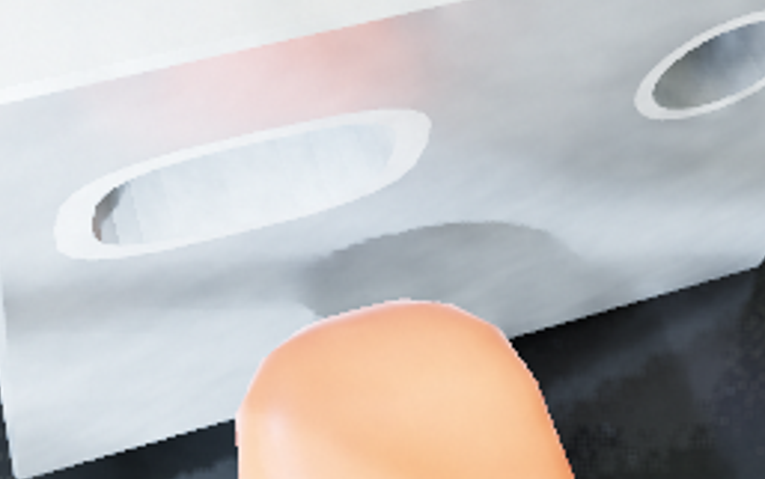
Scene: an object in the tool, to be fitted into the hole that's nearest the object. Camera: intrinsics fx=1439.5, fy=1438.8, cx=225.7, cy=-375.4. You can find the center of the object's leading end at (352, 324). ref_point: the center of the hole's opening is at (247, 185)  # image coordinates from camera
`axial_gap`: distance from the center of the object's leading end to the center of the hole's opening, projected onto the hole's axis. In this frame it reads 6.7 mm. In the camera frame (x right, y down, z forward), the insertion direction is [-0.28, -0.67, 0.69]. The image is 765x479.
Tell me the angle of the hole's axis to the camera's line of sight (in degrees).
66.9°
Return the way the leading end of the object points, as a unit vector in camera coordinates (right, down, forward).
[-0.28, -0.66, 0.70]
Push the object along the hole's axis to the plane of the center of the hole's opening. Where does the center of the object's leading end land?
(315, 213)
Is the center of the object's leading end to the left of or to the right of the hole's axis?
right
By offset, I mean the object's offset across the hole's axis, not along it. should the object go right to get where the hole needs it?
no
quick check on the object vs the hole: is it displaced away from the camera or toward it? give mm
away from the camera, 7.0 mm
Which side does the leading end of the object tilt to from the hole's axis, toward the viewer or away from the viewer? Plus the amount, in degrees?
away, 1.3°
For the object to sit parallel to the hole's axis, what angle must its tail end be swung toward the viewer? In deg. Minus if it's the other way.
-1.3
